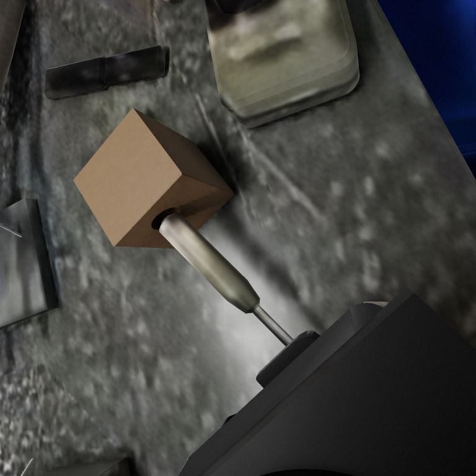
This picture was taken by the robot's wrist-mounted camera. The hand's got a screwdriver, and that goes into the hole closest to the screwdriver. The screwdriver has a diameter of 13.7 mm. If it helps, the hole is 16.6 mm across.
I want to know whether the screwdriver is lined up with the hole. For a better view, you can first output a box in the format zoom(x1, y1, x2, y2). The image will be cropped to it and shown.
zoom(120, 190, 230, 300)
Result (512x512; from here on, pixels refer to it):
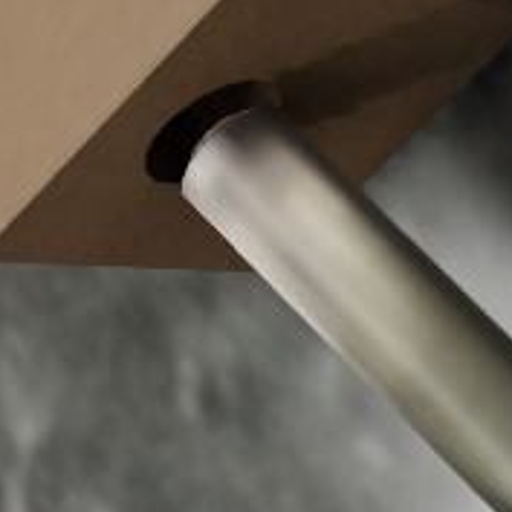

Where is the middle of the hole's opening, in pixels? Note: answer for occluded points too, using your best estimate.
(213, 132)

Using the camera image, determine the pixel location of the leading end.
(219, 140)

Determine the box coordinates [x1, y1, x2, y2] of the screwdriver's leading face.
[174, 97, 263, 182]

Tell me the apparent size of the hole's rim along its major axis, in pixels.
156 px

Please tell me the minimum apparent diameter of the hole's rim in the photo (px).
71 px

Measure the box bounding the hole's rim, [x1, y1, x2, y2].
[145, 79, 280, 183]

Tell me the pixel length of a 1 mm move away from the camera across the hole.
4.3

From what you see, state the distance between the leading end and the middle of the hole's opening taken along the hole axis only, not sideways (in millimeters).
1.2 mm

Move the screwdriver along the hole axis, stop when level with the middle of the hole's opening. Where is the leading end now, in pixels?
(214, 132)

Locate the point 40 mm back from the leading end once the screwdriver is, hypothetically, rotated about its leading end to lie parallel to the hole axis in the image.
(423, 435)

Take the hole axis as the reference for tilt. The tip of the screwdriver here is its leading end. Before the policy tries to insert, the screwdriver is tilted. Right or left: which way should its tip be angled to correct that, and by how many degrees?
Right, 9.6 degrees

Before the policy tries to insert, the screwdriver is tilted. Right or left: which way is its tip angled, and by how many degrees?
Left, 9.6 degrees

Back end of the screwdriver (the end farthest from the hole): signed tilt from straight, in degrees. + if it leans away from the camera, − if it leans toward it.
4.1°

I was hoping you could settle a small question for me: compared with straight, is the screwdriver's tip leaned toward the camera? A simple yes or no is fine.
Yes

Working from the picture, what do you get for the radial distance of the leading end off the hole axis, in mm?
0.0 mm
